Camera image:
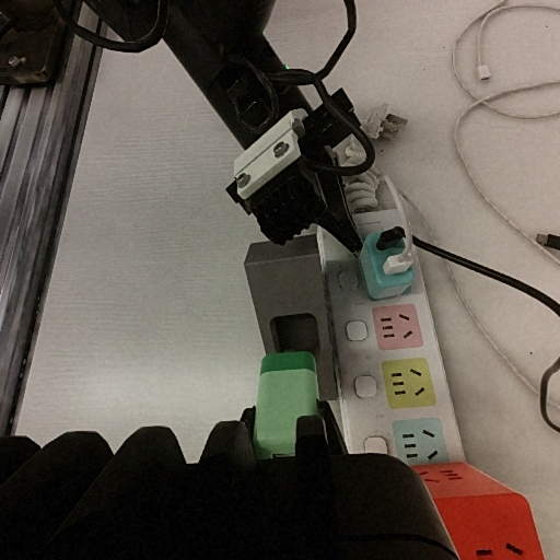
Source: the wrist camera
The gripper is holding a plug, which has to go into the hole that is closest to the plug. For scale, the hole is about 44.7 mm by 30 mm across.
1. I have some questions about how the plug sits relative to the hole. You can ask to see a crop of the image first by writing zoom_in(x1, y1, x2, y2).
zoom_in(130, 210, 420, 500)
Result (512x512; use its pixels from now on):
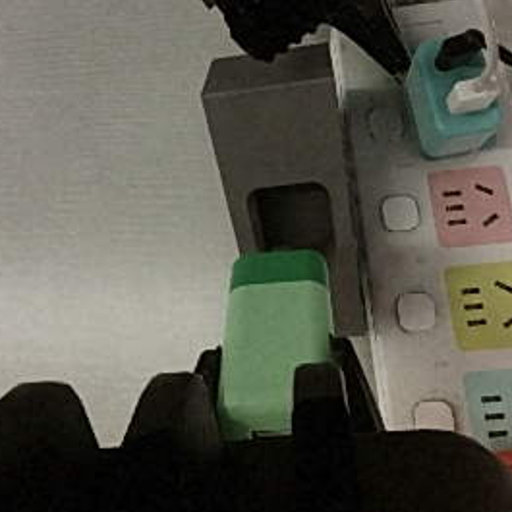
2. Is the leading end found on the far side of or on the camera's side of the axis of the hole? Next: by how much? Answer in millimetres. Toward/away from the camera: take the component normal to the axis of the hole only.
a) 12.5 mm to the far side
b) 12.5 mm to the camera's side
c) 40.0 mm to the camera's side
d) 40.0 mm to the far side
b
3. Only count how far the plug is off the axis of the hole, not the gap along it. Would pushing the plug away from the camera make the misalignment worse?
No
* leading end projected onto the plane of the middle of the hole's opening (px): (284, 207)
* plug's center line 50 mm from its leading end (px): (285, 412)
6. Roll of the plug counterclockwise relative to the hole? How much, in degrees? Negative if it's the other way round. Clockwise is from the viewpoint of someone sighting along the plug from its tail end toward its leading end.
-3
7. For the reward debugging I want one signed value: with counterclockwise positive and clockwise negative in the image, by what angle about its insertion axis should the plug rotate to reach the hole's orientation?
3°
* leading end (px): (284, 263)
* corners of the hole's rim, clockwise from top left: (243, 190), (327, 180), (340, 275), (264, 283)
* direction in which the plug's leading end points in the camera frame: [0.03, -0.48, 0.88]
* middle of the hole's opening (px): (294, 234)
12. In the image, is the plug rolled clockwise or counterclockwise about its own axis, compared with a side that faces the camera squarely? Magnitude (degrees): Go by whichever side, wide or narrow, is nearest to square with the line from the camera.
counterclockwise, 6°
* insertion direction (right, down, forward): [0.04, -0.47, 0.88]
